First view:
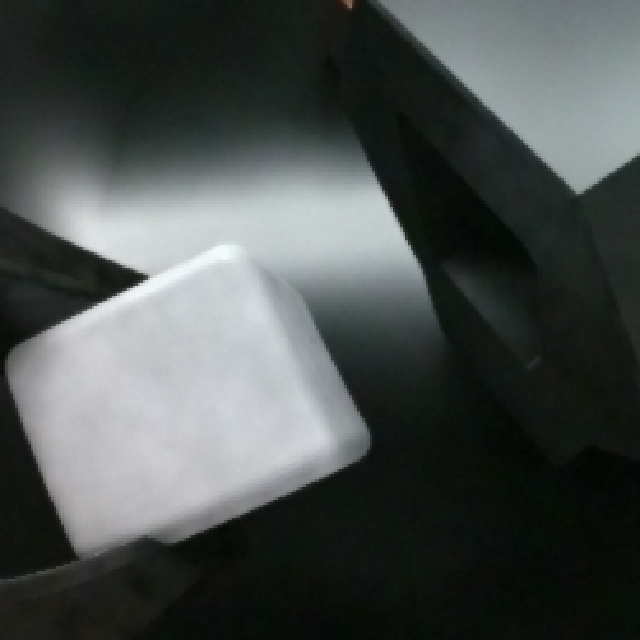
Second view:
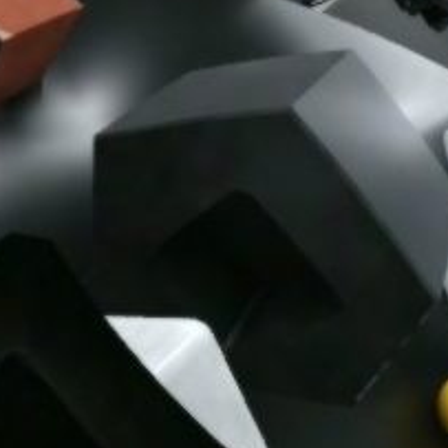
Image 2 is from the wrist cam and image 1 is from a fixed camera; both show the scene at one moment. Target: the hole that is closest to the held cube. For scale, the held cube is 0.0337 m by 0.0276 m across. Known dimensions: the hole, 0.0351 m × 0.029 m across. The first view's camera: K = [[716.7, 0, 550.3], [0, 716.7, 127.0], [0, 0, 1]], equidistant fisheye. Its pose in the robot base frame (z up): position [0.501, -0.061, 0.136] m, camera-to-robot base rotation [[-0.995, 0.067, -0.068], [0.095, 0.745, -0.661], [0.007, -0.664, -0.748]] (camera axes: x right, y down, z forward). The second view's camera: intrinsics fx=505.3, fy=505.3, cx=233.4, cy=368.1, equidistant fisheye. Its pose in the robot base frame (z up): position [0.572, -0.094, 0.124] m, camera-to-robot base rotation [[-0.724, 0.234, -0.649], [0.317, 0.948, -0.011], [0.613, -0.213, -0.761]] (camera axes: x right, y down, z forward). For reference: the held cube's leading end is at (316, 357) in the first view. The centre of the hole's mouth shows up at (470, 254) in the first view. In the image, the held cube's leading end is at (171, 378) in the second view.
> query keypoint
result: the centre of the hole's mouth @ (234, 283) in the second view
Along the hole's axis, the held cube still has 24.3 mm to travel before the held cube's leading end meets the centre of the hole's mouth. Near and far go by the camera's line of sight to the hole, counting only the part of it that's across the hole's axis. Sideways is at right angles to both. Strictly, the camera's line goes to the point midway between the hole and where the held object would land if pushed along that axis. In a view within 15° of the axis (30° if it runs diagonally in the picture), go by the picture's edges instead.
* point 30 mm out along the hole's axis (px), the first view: (277, 377)
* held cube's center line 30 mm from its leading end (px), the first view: (122, 447)
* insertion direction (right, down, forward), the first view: [0.77, -0.47, 0.42]
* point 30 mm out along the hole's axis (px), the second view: (153, 402)
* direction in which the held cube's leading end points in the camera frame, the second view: [0.56, -0.63, 0.54]
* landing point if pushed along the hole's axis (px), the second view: (234, 285)
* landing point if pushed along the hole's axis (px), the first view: (472, 257)
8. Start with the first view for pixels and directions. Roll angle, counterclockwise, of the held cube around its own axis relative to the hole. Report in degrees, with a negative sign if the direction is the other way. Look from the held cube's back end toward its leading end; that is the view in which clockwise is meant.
-20
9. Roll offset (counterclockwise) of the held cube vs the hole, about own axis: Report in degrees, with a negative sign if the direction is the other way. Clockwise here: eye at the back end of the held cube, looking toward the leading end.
-20
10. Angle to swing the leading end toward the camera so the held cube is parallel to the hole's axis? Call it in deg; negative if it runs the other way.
-7
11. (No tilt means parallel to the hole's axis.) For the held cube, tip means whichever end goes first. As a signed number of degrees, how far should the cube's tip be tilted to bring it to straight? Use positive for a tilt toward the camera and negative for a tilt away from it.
-7°
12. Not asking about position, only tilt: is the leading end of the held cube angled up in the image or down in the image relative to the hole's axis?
down
